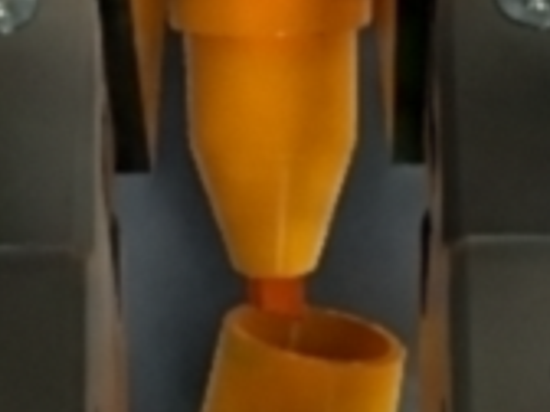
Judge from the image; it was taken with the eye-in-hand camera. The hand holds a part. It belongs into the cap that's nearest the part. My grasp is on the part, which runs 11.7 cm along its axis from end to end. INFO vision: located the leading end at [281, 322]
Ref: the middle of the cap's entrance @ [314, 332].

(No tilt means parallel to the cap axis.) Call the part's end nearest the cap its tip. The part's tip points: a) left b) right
b

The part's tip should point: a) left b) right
a

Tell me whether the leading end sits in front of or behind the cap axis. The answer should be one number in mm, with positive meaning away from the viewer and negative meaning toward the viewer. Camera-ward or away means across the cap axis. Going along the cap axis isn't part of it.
-2

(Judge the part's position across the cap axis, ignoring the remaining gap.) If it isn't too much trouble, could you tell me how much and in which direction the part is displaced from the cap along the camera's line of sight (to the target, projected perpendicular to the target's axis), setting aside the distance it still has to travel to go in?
2 mm toward the camera

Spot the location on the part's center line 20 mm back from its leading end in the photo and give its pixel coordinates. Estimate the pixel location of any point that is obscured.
[277, 93]

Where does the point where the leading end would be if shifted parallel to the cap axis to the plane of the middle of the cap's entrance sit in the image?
[279, 334]

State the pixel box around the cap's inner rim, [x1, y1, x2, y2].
[238, 306, 392, 361]

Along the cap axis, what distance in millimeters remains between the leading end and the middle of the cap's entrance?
1 mm
